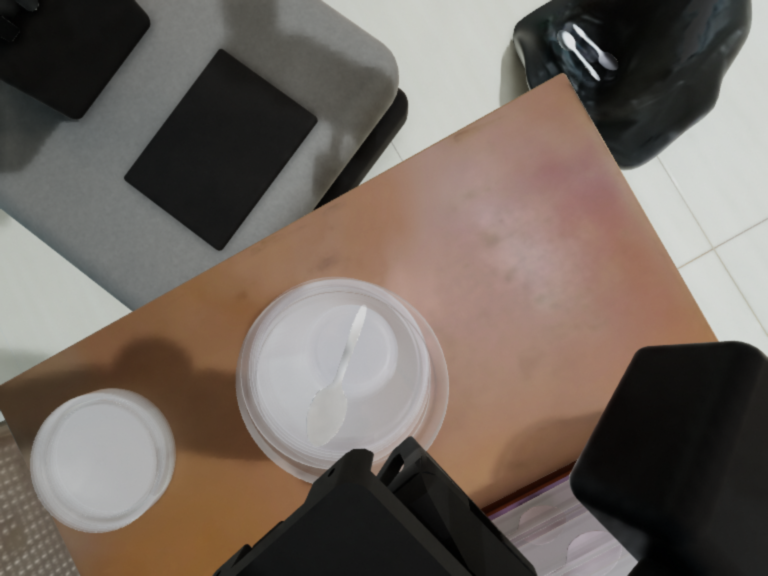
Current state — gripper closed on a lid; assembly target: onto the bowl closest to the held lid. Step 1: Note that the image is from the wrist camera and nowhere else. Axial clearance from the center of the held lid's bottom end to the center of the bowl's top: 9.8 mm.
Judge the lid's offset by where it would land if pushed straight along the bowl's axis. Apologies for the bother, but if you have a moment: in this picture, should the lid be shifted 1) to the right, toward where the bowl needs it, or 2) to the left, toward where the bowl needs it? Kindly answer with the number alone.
2
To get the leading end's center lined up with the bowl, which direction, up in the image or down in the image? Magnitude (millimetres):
up, 2.9 mm
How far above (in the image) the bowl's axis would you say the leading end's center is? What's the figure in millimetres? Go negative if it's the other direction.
-2.9
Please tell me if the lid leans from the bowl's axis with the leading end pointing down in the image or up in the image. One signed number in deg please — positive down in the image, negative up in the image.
-6.3
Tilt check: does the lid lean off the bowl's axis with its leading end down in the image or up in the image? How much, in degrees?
up, 6.3°
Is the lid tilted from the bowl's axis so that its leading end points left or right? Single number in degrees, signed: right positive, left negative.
+1.7
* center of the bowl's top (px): (333, 373)
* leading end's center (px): (342, 382)
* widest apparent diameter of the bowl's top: 194 px
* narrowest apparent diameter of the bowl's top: 188 px
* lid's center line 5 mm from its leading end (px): (340, 386)
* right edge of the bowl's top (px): (430, 373)
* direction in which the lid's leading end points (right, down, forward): [0.06, -0.08, 0.99]
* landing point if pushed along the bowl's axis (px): (344, 377)
